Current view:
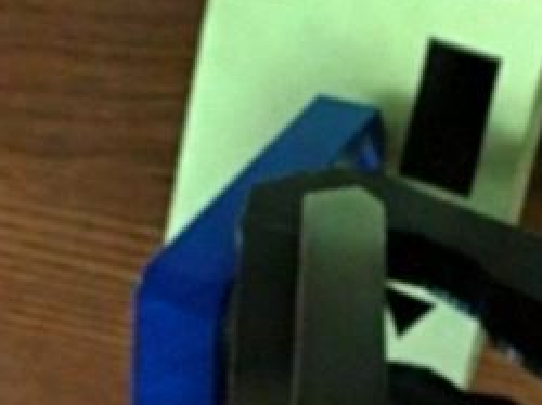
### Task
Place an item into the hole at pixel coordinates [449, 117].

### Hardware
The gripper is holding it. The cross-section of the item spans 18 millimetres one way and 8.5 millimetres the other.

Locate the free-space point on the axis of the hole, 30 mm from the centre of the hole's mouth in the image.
(389, 218)

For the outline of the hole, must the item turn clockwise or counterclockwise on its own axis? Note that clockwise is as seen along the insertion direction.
clockwise

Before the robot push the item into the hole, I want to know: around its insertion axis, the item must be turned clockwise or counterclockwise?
Clockwise

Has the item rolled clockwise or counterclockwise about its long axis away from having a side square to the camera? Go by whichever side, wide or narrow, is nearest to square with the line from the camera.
counterclockwise

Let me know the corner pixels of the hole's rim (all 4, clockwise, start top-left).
(430, 41), (499, 62), (468, 193), (401, 170)

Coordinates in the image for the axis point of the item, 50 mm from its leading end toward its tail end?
(180, 368)

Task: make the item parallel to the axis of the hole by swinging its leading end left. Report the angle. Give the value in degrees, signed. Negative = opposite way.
1

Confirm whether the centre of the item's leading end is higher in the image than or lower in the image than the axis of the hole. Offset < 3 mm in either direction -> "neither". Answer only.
lower

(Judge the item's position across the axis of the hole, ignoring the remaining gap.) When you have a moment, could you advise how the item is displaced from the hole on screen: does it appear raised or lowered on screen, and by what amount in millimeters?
Lowered, 4 mm

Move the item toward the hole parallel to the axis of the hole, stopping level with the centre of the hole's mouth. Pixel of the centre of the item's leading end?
(366, 137)

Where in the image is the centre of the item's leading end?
(354, 152)

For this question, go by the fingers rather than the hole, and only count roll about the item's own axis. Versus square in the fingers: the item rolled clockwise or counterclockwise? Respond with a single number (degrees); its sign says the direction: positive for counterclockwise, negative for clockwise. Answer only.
-1

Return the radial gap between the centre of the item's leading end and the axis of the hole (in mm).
12 mm
